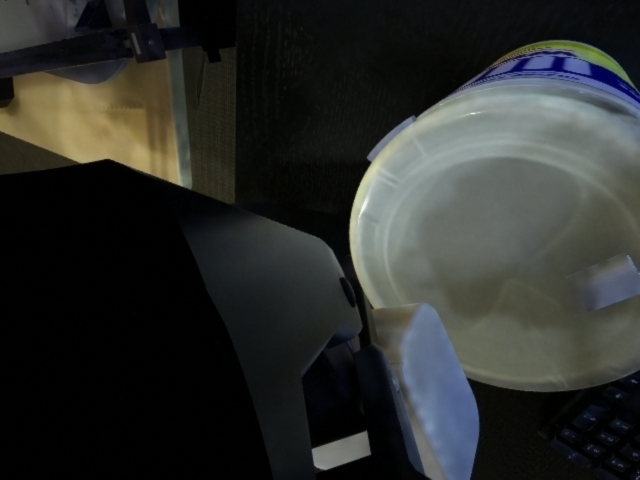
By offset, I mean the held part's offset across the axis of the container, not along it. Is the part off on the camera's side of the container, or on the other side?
the other side
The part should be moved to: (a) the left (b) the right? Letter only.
b
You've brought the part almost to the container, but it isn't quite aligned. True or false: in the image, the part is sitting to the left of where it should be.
True
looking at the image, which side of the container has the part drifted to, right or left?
left
